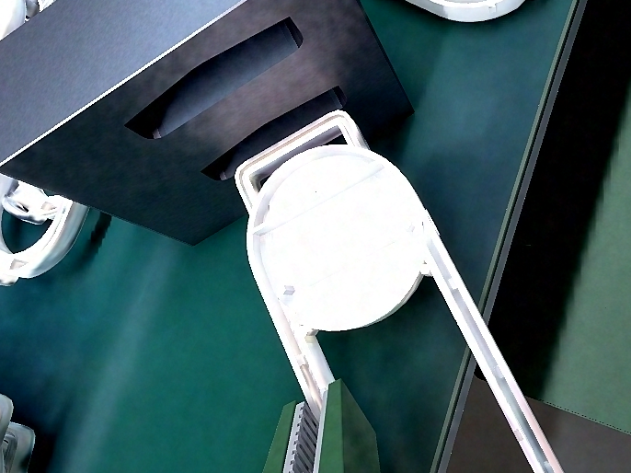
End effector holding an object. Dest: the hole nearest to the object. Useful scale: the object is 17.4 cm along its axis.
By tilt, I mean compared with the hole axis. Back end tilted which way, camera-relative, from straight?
Away from the camera.
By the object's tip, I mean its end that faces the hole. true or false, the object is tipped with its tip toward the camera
true
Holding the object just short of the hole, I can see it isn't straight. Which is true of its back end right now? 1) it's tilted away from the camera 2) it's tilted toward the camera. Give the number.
1
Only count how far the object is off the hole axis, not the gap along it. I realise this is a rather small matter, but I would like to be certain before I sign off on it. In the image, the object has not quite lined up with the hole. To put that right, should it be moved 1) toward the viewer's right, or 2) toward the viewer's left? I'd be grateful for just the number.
2
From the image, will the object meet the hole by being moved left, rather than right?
Yes
